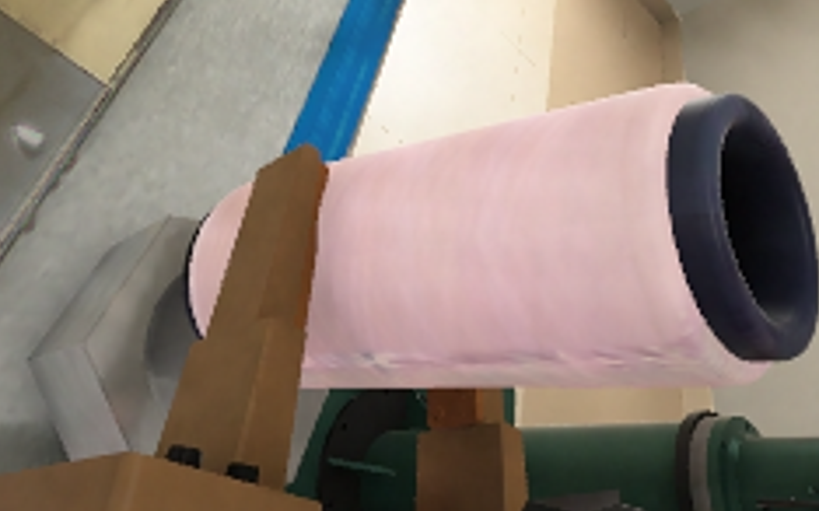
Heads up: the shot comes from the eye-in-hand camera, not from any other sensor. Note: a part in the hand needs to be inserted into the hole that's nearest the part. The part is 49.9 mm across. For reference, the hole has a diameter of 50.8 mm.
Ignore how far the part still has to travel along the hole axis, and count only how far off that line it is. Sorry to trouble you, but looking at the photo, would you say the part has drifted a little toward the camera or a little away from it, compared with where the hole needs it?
toward

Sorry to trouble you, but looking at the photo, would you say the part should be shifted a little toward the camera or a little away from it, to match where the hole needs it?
away

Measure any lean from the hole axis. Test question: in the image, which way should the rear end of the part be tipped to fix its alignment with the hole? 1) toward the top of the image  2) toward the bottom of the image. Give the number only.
1

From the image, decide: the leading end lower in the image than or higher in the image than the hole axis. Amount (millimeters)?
Higher, 14.4 mm

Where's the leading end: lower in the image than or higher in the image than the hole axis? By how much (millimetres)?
Higher, 14.4 mm

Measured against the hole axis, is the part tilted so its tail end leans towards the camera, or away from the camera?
Towards
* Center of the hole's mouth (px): [231, 347]
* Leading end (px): [269, 280]
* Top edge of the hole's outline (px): [213, 258]
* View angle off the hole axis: 31 deg
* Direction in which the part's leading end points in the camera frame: [-0.63, 0.21, 0.74]
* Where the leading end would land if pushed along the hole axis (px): [211, 299]
